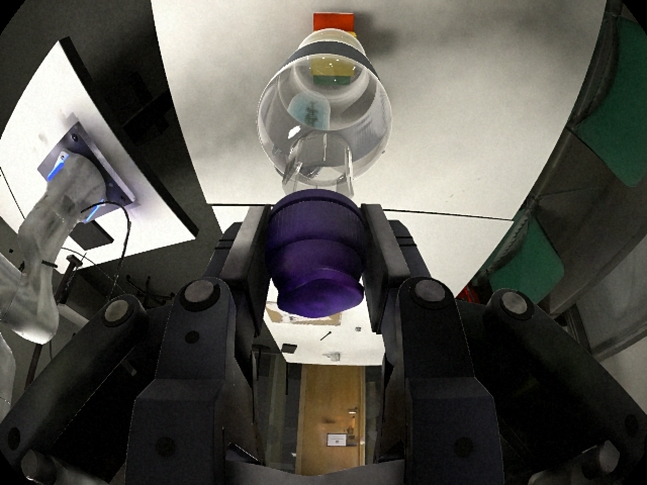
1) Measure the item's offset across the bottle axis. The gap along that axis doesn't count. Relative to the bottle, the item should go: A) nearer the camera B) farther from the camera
A

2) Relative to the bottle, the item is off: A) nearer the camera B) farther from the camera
B

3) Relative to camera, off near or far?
Far

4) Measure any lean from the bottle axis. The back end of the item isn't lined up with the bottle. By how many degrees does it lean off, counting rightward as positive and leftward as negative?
+4°

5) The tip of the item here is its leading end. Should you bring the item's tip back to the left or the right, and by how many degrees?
The right, 4°
